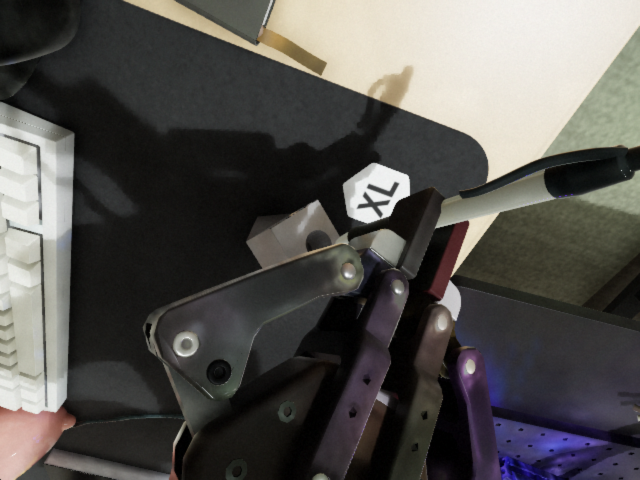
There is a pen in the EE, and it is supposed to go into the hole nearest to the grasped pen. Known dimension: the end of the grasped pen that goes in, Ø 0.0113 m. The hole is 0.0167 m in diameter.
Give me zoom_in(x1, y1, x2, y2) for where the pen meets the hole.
zoom_in(280, 190, 390, 300)
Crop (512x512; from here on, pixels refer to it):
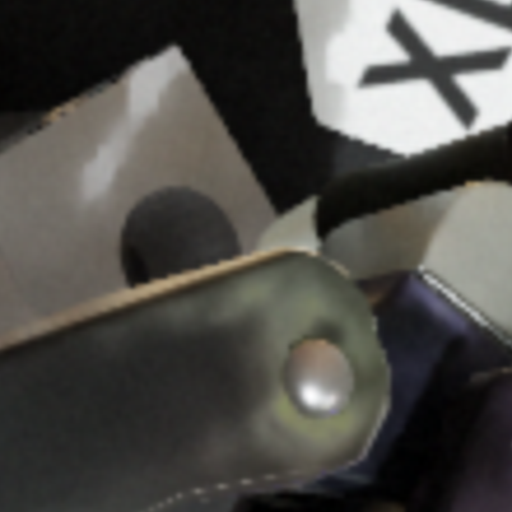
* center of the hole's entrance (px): (182, 255)
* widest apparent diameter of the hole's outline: 142 px
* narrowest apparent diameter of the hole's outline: 119 px
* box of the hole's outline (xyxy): [119, 186, 242, 325]
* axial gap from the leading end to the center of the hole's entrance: 1.9 mm
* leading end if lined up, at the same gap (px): (190, 252)
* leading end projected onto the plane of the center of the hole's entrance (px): (261, 249)
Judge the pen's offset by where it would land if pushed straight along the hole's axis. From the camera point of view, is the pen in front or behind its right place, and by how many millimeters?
Behind, 11.1 mm
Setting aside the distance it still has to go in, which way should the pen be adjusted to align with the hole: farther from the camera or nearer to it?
Nearer
